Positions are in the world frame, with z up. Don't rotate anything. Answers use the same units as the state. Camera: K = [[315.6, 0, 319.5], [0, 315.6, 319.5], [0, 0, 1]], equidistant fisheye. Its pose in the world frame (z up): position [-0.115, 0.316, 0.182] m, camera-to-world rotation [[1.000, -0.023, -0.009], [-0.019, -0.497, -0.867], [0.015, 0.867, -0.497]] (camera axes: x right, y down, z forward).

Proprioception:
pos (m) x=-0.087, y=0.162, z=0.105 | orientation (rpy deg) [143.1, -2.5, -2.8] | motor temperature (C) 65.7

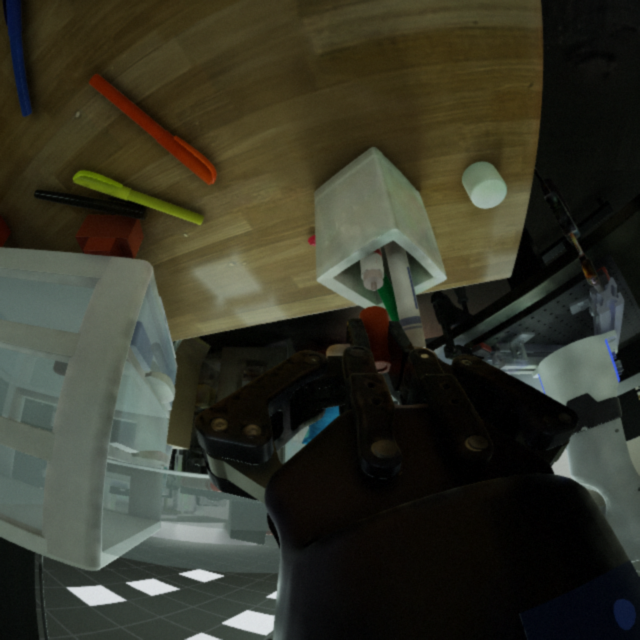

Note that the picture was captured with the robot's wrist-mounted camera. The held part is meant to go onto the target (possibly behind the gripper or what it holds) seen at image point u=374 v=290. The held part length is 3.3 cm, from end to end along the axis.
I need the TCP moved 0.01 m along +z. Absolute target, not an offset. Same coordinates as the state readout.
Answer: x=-0.087, y=0.162, z=0.115
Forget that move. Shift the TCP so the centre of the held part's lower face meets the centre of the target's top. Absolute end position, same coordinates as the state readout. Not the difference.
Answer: x=-0.084, y=0.159, z=0.086
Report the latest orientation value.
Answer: [143.1, -2.5, -2.8]
